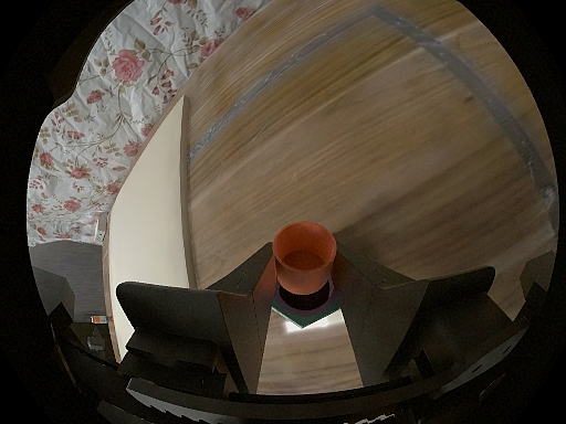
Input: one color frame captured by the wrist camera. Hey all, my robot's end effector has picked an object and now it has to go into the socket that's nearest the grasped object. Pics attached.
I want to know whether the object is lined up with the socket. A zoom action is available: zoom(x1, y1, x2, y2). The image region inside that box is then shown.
zoom(240, 210, 360, 330)
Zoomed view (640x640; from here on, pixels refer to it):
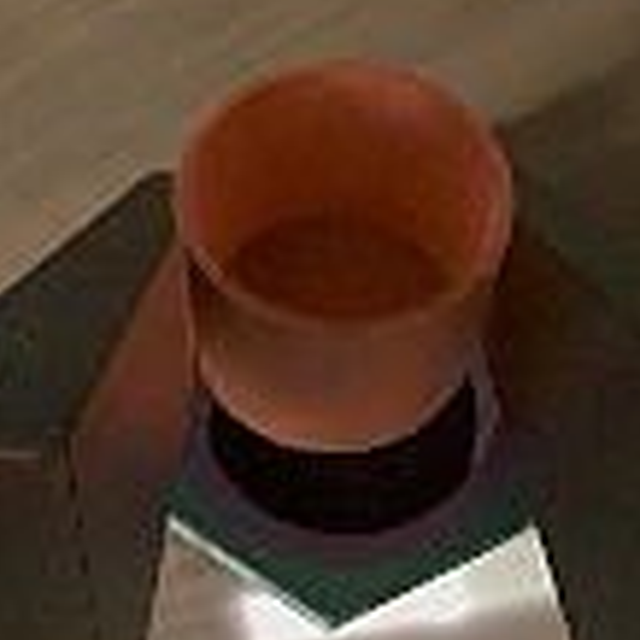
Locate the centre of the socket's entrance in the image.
(348, 388)
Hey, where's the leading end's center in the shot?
(332, 329)
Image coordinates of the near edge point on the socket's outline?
(334, 535)
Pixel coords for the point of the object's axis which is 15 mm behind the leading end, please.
(339, 249)
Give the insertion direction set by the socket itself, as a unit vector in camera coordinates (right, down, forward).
[0.07, 0.55, 0.83]
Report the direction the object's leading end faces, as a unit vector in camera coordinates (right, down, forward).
[0.03, 0.70, 0.71]
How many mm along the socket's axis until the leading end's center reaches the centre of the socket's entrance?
Hard to tell from nearly end-on: about 1 to 14 mm. A side view would help.
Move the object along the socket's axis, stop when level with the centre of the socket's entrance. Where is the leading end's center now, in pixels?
(331, 348)
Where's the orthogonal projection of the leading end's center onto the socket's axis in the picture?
(350, 370)
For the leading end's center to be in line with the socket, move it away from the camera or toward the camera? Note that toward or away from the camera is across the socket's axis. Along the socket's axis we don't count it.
Toward
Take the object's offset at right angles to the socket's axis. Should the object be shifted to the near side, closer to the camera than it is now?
Yes
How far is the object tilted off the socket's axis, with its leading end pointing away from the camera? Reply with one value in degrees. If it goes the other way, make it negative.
-11
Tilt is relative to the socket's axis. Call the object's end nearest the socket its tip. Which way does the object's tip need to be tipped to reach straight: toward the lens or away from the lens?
Away from the lens, by 11°.
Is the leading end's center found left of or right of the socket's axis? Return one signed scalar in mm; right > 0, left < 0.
-2.1
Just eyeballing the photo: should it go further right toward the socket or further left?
It should go further right.
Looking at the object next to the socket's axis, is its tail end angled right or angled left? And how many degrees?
0 degrees
